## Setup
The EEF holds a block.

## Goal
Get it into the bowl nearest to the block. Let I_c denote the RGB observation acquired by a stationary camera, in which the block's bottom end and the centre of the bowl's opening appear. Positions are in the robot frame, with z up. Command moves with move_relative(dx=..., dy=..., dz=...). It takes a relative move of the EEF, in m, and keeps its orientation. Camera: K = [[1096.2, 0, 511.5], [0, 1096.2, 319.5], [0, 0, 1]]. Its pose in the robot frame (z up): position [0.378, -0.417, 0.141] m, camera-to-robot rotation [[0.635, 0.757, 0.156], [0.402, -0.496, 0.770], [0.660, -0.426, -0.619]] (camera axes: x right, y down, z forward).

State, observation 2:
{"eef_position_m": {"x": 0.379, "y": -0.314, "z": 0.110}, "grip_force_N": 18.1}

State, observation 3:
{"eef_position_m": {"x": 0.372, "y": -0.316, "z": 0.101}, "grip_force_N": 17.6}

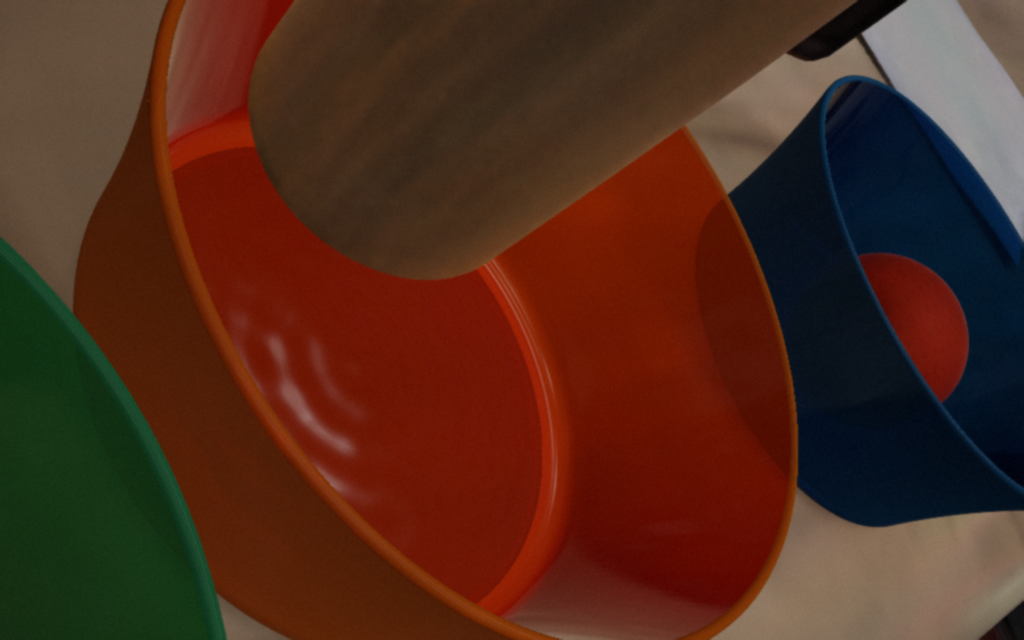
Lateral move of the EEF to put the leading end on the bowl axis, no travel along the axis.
move_relative(dx=0.024, dy=0.021, dz=0.000)

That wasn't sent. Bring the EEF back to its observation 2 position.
move_relative(dx=0.007, dy=0.002, dz=0.009)
